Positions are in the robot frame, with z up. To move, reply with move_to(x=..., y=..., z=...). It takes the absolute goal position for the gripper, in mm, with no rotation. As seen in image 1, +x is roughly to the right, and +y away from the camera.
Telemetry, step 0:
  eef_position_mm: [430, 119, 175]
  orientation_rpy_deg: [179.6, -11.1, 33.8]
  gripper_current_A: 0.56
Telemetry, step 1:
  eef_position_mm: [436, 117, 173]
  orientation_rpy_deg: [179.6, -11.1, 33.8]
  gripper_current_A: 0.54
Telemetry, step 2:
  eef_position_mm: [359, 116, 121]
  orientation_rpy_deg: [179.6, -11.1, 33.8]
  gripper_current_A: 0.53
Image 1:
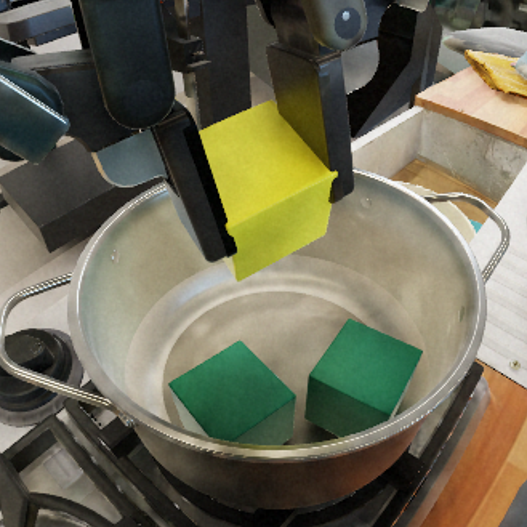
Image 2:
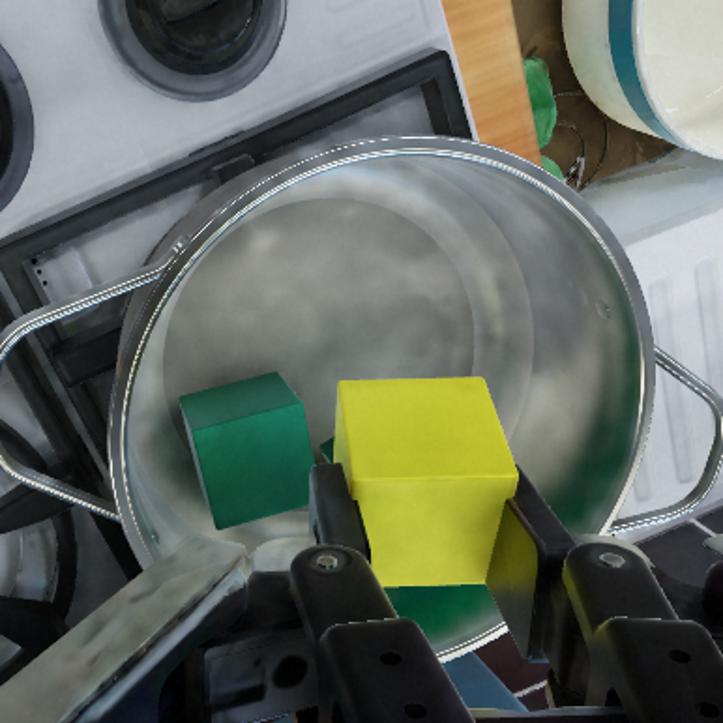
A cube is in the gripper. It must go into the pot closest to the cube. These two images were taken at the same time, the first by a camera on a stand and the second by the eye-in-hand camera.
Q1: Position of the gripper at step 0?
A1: [430, 119, 175]
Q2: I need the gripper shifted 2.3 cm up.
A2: move_to(x=359, y=116, z=144)
